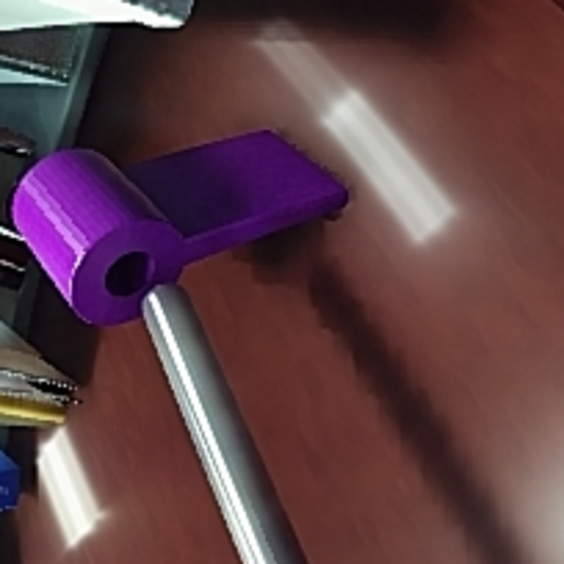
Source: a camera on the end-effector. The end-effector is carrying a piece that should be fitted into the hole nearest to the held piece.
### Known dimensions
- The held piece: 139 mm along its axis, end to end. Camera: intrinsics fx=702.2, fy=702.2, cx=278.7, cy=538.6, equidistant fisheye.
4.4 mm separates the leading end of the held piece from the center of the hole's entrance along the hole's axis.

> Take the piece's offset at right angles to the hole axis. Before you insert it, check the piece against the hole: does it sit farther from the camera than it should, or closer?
Farther

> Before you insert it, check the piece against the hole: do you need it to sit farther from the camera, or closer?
Closer

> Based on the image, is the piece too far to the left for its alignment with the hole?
No

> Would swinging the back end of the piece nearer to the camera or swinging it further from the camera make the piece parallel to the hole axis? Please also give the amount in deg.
Nearer, 1°

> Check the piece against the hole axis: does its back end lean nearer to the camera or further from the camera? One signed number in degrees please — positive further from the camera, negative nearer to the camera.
1

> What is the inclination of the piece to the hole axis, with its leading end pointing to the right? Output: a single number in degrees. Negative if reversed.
13

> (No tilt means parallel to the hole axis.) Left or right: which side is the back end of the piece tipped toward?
Left
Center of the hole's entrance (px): (129, 274)
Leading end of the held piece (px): (162, 293)
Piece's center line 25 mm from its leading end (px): (202, 389)
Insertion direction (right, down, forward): [-0.57, -0.75, 0.34]
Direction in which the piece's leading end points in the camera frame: [-0.38, -0.88, 0.30]
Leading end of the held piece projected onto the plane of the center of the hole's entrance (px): (152, 282)
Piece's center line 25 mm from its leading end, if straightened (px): (227, 371)
